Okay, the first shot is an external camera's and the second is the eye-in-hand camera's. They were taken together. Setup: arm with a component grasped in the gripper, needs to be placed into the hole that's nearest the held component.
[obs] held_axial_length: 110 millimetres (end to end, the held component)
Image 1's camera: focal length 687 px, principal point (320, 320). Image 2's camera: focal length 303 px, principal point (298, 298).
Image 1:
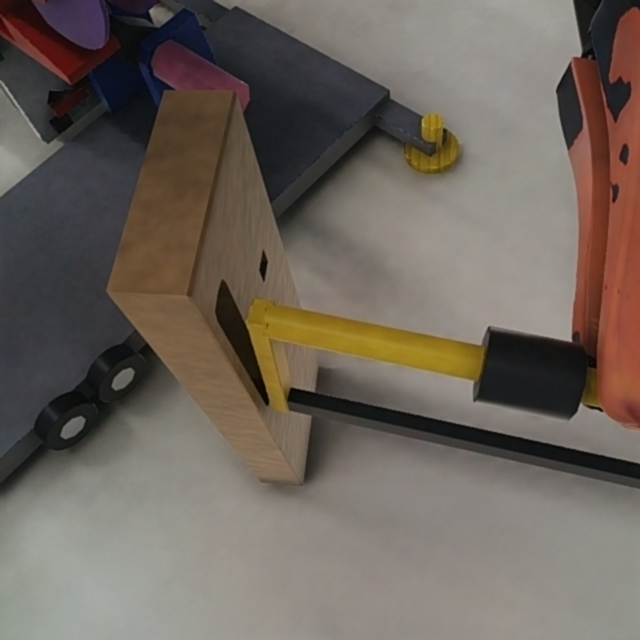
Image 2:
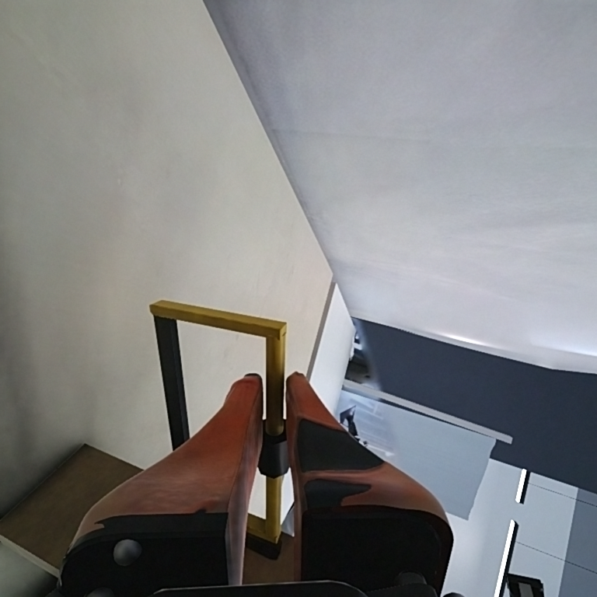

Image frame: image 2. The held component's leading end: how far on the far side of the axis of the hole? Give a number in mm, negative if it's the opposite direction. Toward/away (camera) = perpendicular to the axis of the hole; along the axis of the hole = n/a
2.1

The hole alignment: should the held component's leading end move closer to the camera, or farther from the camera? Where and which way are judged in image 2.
Closer

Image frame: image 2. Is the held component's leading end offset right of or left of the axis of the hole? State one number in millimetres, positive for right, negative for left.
0.6

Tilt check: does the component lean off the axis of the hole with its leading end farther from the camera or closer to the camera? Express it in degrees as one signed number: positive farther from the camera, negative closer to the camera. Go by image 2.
-8

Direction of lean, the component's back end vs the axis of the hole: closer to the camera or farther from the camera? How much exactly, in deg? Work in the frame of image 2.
8 degrees farther
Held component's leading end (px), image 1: (264, 362)
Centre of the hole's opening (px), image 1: (248, 352)
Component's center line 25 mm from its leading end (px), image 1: (369, 385)
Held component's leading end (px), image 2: (227, 517)
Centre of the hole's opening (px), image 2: (226, 526)
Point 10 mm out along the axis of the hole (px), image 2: (225, 515)
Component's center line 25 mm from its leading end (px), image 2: (224, 480)
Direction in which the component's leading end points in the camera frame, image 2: [-0.04, 0.93, 0.35]
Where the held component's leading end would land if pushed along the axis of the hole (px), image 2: (227, 521)
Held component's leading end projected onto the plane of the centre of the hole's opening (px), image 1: (247, 361)
